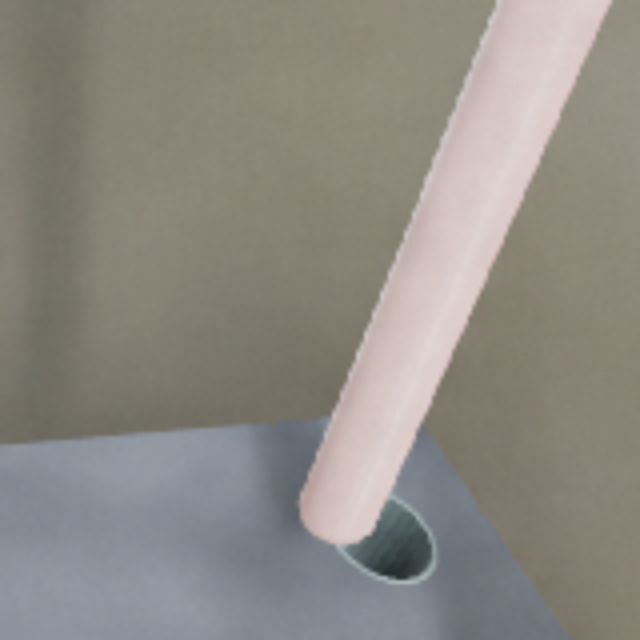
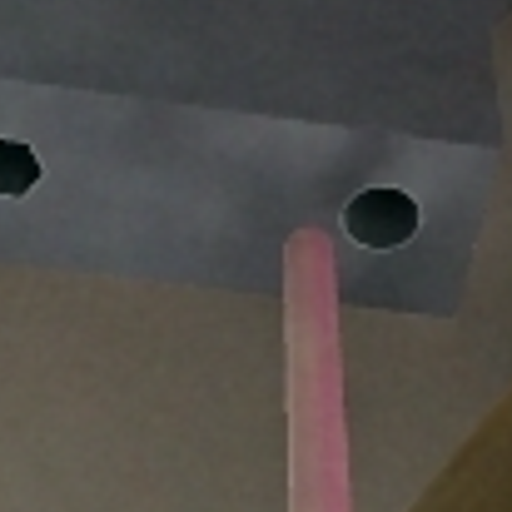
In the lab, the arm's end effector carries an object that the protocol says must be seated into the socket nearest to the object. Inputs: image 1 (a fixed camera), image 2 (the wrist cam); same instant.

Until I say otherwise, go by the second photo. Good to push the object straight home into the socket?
Not yet. Tilt the object's rear end 11° away from the camera, pivoting on its leading end. Shift the object 8 mm right. Then slide it straight in.
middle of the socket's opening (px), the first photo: (381, 534)
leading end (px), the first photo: (330, 528)
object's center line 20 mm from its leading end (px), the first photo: (436, 277)
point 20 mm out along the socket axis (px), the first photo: (525, 339)
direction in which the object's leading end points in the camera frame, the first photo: [-0.39, 0.76, 0.52]
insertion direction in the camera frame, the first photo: [-0.53, 0.64, 0.56]
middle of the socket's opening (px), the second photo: (381, 218)
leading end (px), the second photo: (308, 242)
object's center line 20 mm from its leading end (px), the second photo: (312, 340)
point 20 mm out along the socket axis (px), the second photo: (391, 342)
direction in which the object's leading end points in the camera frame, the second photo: [-0.07, -0.68, 0.73]
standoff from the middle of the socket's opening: 4 mm
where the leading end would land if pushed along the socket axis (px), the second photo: (307, 219)
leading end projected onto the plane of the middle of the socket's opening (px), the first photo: (304, 564)
